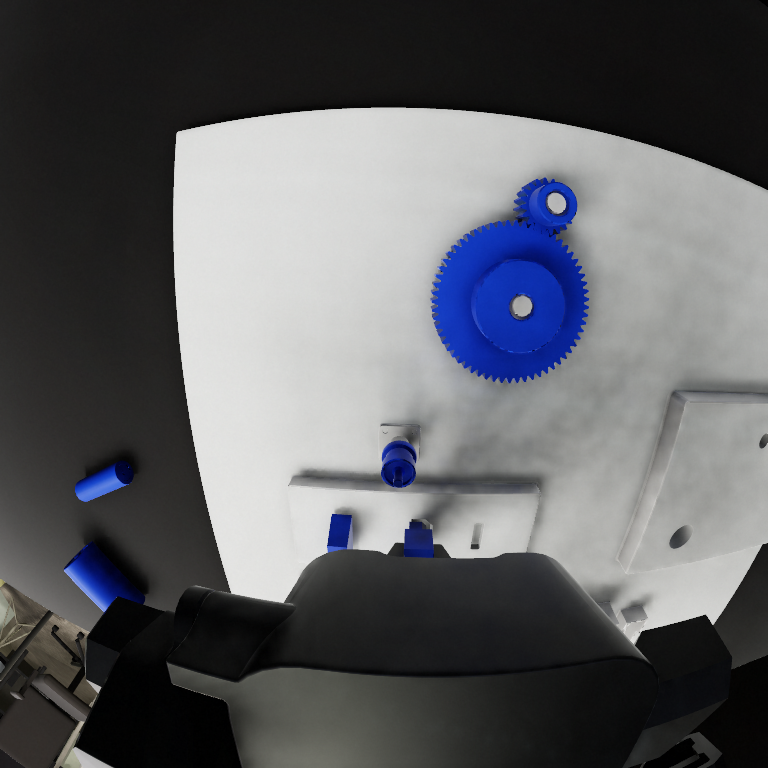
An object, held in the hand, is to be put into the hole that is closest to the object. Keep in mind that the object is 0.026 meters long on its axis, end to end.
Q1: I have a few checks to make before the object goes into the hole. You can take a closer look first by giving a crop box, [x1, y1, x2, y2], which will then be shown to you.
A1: [380, 490, 480, 590]
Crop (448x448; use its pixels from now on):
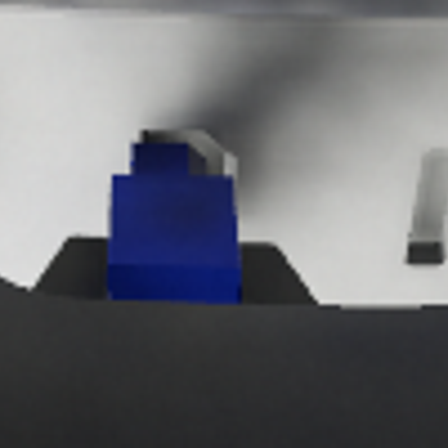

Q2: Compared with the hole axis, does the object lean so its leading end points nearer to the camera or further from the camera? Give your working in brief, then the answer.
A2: Leading end at (166, 208)
10 mm back along its center line: (167, 260)
If it were straight, that would be at (167, 270)
The difference has a component of 9.6 px nearer to the camera
At about 7.24 px/mm, that's 9.6 / 7.24 = 1.3 mm
Its back end leans asin(1.3 / 10) = 7° that way, so its leading end points further from the camera
Answer: further
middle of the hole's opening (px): (184, 200)
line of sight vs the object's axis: 32°
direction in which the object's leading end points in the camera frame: [0.06, -0.18, 0.98]
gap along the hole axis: 1.3 mm
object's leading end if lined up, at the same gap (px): (184, 208)
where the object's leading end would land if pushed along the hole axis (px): (166, 200)
